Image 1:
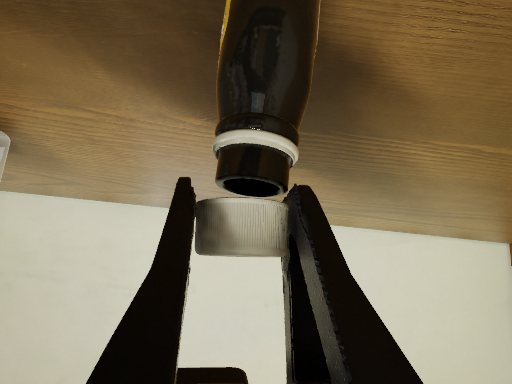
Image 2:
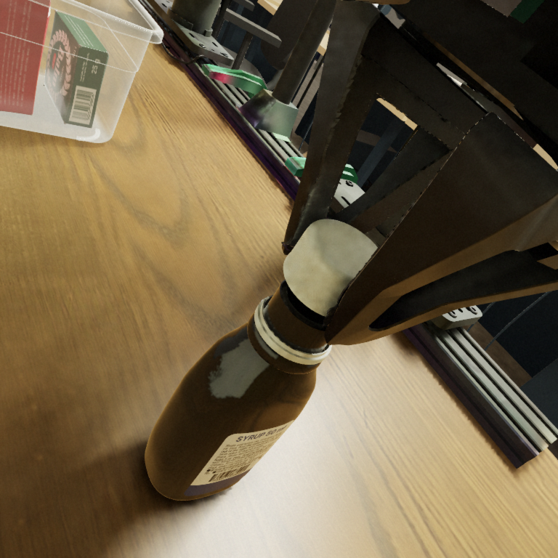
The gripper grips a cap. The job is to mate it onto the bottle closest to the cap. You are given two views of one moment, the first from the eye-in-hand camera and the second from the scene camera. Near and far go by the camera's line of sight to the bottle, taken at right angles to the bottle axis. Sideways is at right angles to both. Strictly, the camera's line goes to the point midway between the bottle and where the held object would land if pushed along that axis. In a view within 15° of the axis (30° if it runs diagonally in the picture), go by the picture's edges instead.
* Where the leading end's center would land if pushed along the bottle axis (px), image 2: (313, 297)
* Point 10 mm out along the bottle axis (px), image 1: (247, 217)
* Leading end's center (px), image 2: (323, 283)
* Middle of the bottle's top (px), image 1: (251, 188)
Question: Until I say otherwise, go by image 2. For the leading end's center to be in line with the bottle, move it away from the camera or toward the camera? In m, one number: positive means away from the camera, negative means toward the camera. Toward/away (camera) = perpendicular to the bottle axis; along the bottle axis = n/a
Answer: -0.0027
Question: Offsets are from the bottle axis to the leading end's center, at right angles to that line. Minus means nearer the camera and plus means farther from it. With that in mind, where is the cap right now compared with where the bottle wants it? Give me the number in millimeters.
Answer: +2.7 mm
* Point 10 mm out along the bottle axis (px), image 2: (329, 280)
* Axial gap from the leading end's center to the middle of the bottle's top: 0.0064 m
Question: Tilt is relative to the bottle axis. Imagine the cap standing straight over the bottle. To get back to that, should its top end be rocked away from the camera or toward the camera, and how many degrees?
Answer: Away from the camera, 7 degrees.
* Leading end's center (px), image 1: (242, 205)
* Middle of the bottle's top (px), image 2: (313, 302)
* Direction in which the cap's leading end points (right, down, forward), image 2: [-0.43, 0.65, 0.63]
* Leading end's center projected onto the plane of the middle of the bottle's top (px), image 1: (244, 186)
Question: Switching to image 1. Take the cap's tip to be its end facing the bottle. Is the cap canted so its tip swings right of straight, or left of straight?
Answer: Left
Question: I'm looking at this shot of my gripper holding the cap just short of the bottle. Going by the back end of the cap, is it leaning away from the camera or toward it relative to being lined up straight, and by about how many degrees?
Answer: Away from the camera, 5°
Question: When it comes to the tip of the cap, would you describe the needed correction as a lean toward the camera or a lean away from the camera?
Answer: Away
